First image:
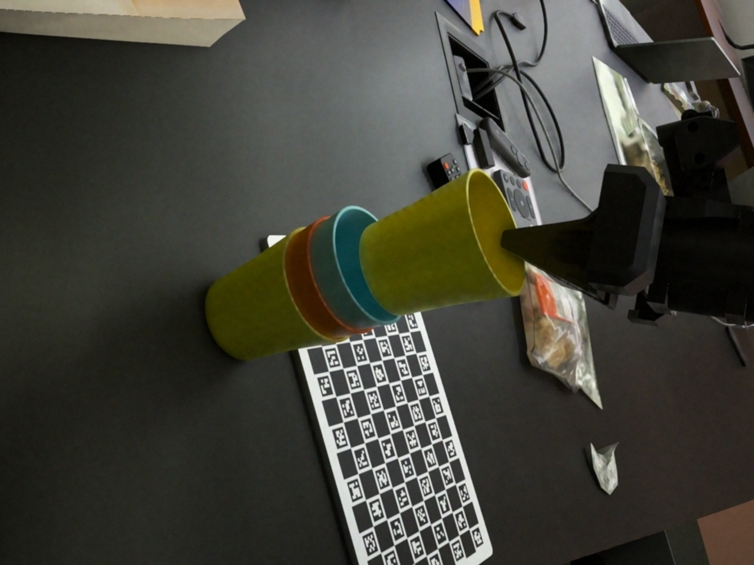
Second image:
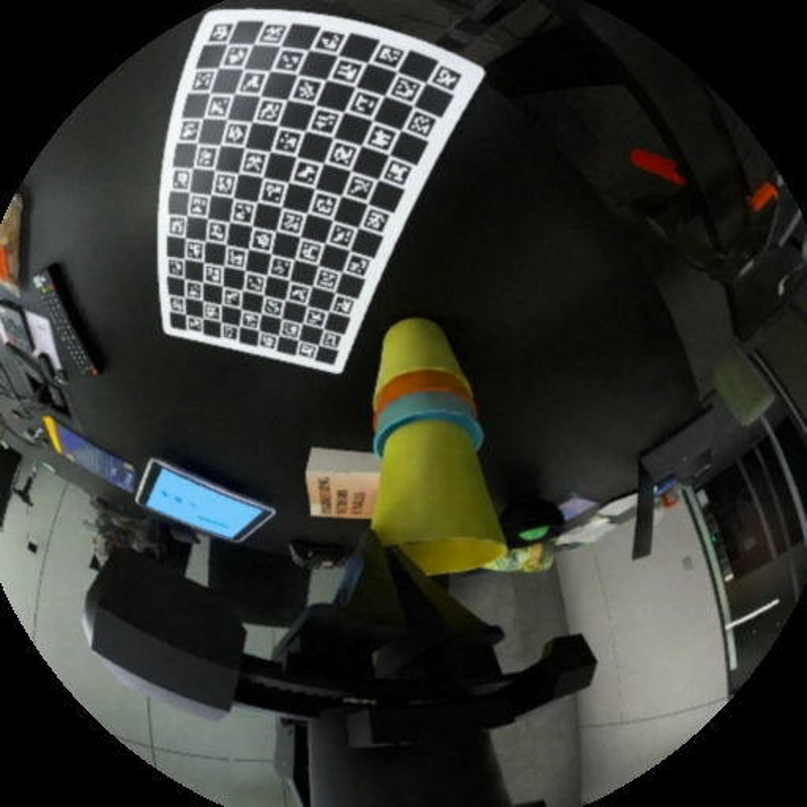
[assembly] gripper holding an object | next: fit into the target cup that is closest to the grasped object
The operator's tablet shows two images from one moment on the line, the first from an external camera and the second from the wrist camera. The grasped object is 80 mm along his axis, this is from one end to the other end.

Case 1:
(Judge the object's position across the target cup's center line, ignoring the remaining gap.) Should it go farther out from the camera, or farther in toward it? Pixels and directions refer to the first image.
Farther in toward the camera, 3 mm.
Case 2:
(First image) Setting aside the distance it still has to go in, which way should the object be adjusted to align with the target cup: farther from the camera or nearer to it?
Nearer
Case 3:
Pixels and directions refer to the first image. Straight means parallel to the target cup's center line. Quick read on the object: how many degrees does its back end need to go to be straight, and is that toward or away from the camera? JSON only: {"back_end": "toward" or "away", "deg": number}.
{"back_end": "toward", "deg": 3}
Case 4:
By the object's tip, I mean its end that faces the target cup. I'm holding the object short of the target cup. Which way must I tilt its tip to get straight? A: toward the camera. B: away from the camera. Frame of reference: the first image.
B
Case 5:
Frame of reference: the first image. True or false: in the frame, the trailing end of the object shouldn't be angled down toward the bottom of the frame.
True
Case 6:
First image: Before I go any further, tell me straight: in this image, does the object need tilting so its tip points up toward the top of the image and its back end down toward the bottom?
No
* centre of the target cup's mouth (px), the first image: [371, 264]
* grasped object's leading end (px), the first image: [381, 271]
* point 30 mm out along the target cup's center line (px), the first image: [411, 248]
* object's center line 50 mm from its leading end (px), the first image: [452, 247]
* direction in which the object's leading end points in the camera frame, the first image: [-0.85, 0.29, 0.44]
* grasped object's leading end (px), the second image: [428, 444]
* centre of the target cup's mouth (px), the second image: [428, 446]
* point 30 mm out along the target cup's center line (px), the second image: [433, 484]
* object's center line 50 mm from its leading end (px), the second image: [433, 512]
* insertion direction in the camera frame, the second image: [-0.06, -0.76, 0.65]
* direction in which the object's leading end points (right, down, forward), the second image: [-0.01, -0.72, 0.69]
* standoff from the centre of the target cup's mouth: 0.3 cm
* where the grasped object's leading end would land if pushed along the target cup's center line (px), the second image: [427, 440]
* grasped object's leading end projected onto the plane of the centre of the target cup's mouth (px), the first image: [377, 273]
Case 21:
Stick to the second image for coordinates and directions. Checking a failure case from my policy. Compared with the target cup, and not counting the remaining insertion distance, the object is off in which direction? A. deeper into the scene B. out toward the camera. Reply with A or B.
B
